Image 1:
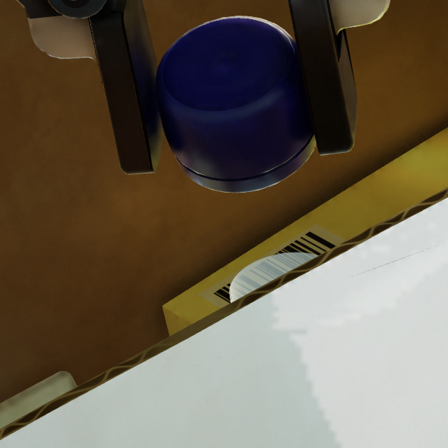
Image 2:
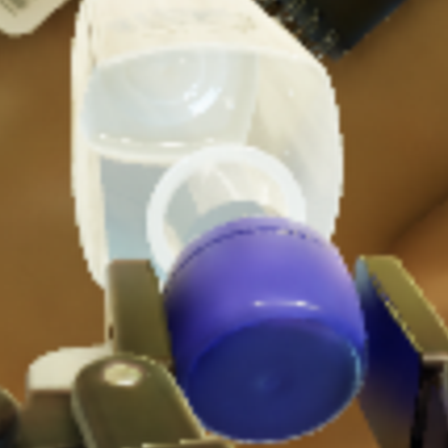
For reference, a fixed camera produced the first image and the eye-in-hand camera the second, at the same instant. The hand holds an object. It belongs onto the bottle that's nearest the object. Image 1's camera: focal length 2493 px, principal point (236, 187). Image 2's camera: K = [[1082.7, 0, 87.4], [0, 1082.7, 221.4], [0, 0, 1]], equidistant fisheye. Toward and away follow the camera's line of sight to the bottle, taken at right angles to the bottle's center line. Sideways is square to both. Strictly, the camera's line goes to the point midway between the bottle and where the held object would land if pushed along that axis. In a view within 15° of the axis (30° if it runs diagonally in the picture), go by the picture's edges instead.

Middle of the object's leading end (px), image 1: (247, 139)
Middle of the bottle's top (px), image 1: (283, 283)
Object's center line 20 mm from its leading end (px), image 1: (227, 71)
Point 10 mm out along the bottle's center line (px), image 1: (275, 244)
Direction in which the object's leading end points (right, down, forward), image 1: [0.20, 0.65, 0.73]
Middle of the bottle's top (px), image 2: (239, 256)
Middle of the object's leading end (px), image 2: (254, 288)
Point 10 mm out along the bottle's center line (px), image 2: (247, 277)
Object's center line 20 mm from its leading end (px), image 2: (270, 373)
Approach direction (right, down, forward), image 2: [-0.02, -0.35, 0.94]
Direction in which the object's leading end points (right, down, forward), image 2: [-0.01, -0.58, 0.82]
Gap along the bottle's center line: 31.5 mm
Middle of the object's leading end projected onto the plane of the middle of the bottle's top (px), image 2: (227, 220)
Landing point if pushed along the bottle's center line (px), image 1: (273, 264)
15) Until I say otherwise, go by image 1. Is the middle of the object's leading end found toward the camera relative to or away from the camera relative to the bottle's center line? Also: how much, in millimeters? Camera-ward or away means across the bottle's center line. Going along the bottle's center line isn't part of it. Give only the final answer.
Away, 7.6 mm
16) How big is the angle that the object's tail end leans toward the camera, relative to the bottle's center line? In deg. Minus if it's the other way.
14.6
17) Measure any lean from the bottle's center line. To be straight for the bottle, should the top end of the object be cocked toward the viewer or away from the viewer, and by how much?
Away from the viewer, 14.6°
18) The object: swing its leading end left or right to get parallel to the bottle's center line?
Left
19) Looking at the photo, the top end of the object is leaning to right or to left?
left
